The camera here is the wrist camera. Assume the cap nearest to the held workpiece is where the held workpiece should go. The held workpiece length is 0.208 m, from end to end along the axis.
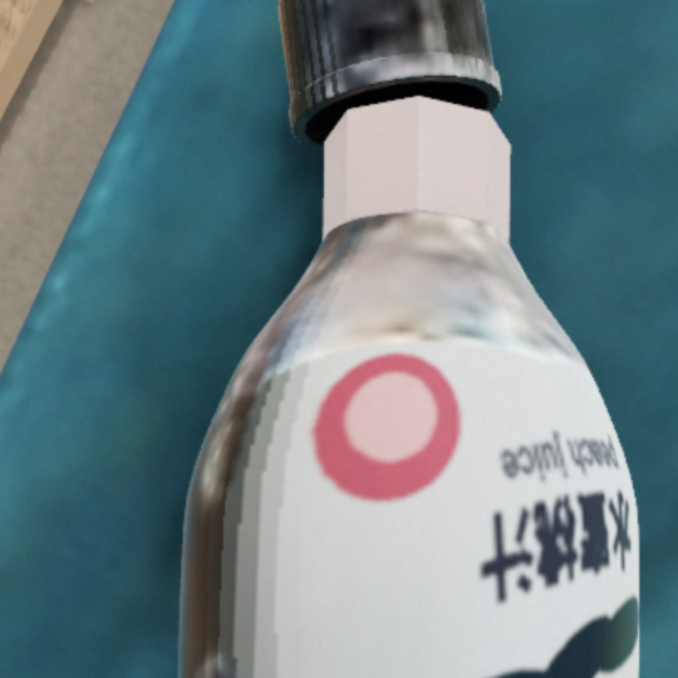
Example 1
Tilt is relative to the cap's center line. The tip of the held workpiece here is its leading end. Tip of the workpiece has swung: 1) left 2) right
2
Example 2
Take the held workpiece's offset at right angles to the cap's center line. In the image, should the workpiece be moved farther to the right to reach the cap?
No
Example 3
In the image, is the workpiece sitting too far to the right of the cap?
Yes
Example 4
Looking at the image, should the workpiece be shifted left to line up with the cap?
Yes
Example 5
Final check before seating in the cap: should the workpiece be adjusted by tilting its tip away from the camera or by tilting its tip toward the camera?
It should be adjusted by tilting its tip 9° toward the camera.
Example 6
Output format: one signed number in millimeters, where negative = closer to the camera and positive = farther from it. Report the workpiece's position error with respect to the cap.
-6.9
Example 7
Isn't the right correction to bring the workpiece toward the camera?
No
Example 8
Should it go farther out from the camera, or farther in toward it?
Farther out from the camera, 6.9 mm.
